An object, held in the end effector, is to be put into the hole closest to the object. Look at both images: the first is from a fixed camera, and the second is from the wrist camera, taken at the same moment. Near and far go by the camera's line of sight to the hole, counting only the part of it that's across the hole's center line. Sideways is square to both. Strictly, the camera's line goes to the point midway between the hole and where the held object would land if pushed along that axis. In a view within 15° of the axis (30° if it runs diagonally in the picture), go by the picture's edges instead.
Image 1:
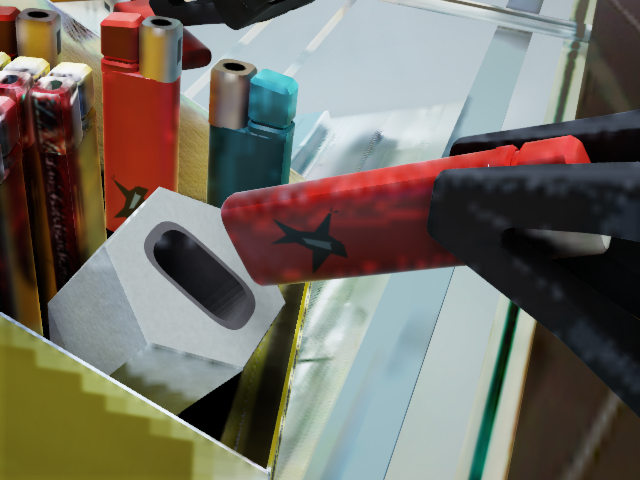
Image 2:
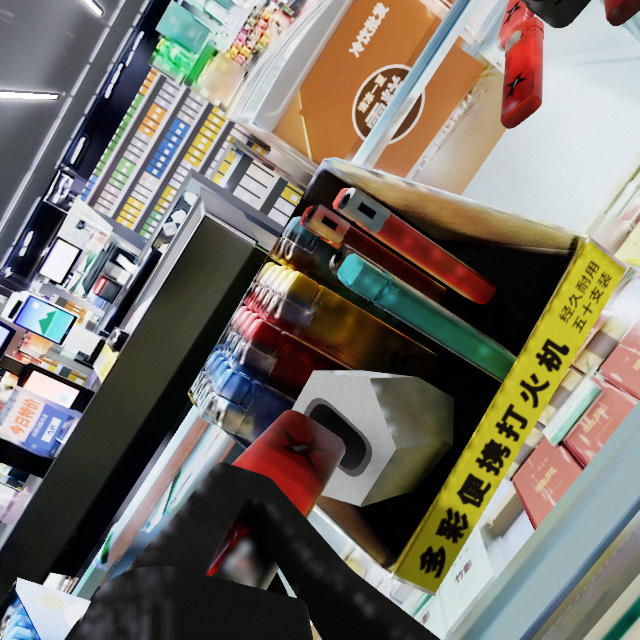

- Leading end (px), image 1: [243, 241]
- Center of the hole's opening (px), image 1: [201, 275]
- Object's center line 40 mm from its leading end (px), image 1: [400, 219]
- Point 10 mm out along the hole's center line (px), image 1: [223, 256]
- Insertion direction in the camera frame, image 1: [-0.59, 0.45, 0.67]
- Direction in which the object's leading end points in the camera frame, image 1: [-0.85, 0.11, 0.51]
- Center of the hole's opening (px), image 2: [335, 436]
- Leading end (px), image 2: [312, 434]
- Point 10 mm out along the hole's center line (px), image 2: [317, 438]
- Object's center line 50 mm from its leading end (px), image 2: [257, 507]
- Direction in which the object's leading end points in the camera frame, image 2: [0.25, -0.16, 0.95]
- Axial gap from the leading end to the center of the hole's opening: 15 mm
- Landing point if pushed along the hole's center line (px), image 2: [340, 431]
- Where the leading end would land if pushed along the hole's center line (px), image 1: [209, 270]

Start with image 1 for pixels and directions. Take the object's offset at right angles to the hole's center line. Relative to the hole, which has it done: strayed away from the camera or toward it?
away

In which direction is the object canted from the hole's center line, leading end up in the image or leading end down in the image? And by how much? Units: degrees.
Up, 26°

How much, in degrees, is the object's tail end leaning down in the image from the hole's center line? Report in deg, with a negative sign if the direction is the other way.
+26

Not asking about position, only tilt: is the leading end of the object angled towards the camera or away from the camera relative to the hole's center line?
Towards

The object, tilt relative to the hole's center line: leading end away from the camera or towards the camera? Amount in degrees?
Towards, 6°

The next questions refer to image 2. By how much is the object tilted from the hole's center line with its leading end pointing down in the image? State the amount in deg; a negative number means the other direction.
-18

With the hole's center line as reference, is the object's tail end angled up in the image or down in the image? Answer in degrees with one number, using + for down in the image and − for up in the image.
+18

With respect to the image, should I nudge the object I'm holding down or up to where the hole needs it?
down

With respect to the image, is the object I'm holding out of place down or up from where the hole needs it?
up

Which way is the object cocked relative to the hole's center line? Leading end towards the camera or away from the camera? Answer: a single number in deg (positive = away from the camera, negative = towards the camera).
+20

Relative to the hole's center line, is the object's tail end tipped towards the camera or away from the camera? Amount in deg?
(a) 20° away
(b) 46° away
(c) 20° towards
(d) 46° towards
c
